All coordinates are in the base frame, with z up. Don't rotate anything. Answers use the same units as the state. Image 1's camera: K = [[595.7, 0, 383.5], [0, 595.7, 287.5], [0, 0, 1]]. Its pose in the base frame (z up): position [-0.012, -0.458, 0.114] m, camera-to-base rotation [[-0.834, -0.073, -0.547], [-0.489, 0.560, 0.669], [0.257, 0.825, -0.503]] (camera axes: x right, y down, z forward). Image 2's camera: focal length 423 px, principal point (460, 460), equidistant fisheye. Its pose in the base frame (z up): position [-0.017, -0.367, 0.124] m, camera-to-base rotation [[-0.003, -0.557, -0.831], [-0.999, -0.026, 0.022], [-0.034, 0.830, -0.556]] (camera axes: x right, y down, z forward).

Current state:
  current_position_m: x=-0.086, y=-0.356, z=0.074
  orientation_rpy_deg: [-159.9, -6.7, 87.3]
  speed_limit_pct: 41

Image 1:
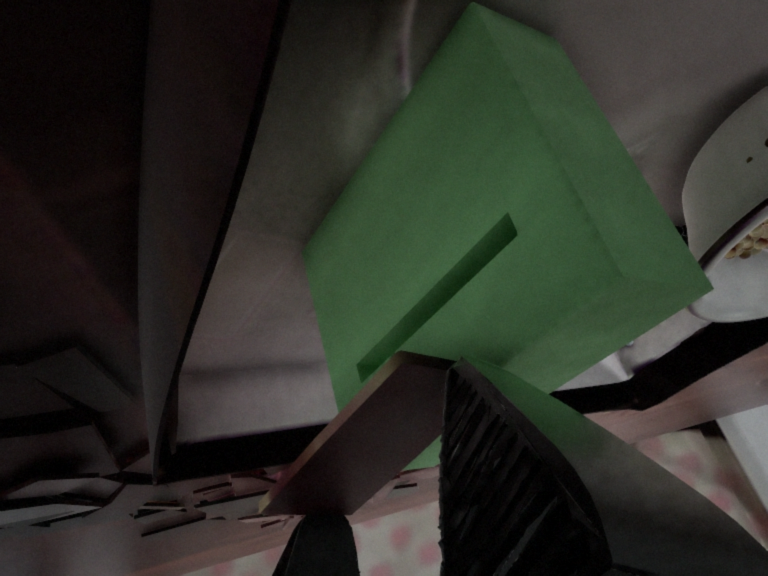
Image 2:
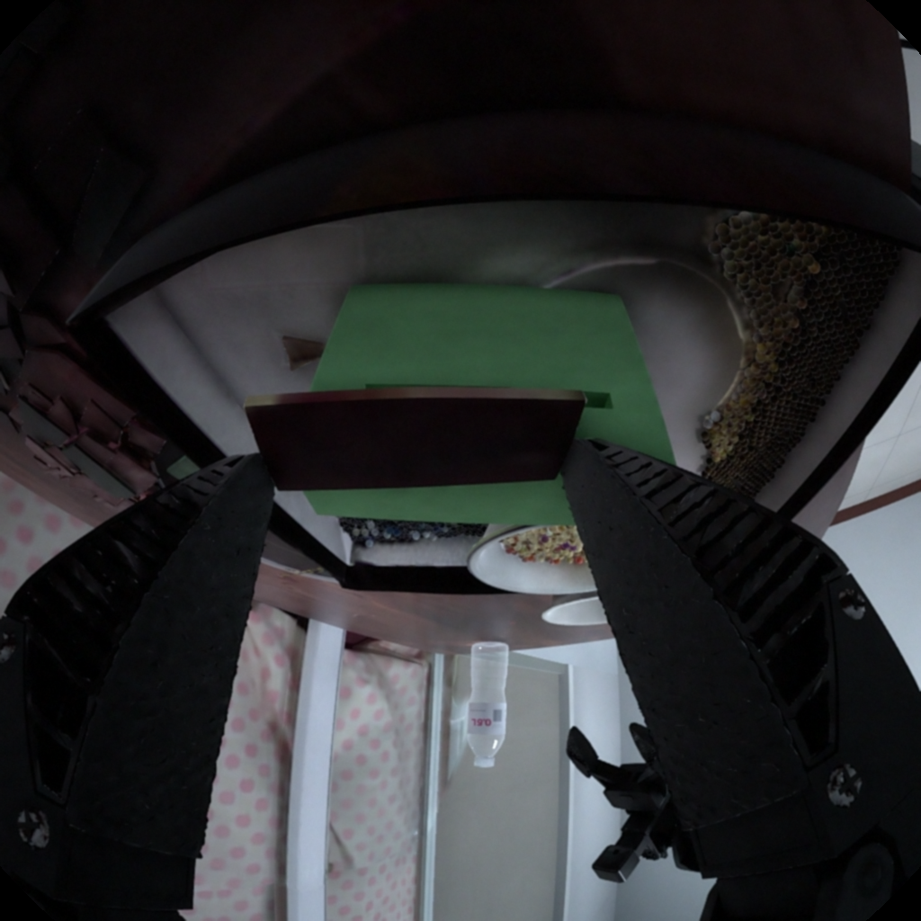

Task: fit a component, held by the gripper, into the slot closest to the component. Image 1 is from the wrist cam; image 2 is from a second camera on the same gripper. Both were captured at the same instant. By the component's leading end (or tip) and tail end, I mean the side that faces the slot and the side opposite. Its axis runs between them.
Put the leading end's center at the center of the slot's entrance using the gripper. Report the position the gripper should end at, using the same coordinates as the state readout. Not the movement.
x=-0.088, y=-0.371, z=0.047
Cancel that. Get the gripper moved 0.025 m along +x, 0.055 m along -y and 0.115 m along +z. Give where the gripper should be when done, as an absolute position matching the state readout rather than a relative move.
x=-0.061, y=-0.411, z=0.189
